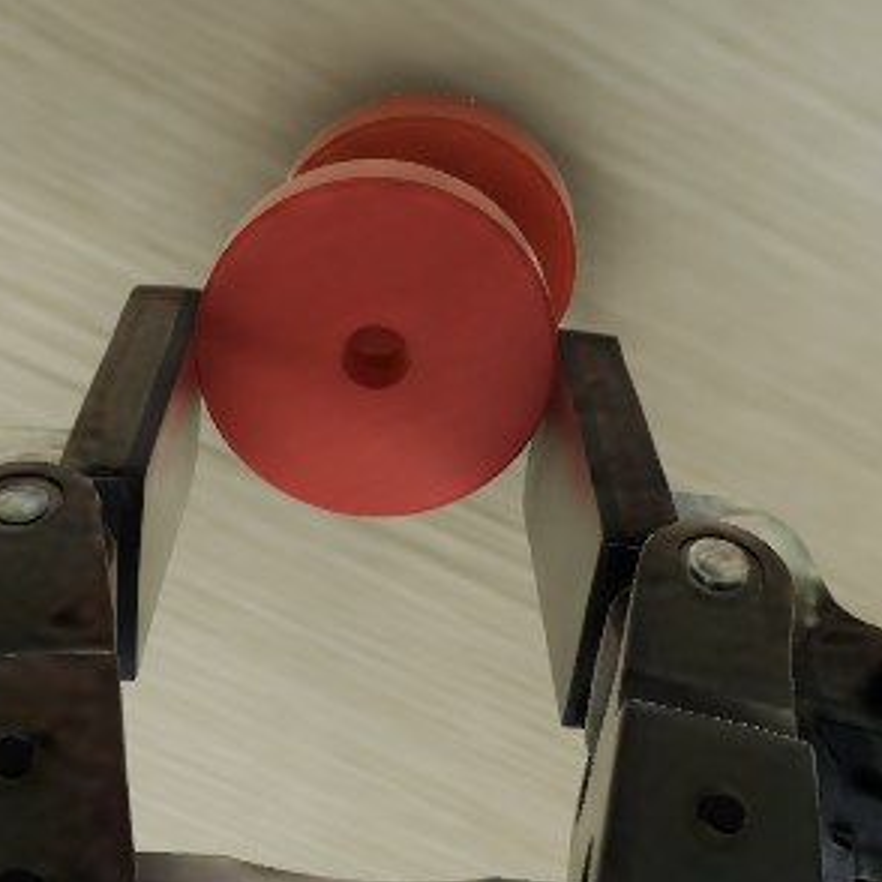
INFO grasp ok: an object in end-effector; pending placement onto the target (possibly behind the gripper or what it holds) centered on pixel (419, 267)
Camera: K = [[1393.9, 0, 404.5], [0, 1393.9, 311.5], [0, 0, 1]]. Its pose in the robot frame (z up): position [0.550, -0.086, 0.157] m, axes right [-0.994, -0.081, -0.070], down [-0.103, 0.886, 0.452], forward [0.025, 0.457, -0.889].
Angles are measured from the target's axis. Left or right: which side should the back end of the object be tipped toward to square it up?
Left
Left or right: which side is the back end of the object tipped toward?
Right
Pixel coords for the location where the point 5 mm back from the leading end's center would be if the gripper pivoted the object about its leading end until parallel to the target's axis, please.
[373, 347]
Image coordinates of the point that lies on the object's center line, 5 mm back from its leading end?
[377, 341]
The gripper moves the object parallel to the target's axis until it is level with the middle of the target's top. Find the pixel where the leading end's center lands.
[389, 262]
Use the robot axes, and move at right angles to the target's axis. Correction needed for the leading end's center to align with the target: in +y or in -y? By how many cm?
0.02 cm +y
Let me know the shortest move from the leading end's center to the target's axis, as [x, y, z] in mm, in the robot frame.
[-3.6, 0.2, 0.0]
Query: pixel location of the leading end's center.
[377, 325]
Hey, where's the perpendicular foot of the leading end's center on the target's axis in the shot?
[411, 330]
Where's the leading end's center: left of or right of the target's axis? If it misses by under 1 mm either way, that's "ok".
left
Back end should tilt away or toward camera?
away
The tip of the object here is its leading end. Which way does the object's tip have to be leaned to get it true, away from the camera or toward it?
Toward
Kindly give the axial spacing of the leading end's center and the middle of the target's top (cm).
1.58
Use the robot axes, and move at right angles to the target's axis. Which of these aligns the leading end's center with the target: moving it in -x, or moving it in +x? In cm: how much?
0.36 cm -x
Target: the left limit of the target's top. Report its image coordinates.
[264, 241]
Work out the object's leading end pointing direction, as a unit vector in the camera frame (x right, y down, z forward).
[0.00, -0.31, 0.95]
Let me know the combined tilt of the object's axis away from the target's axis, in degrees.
9.5
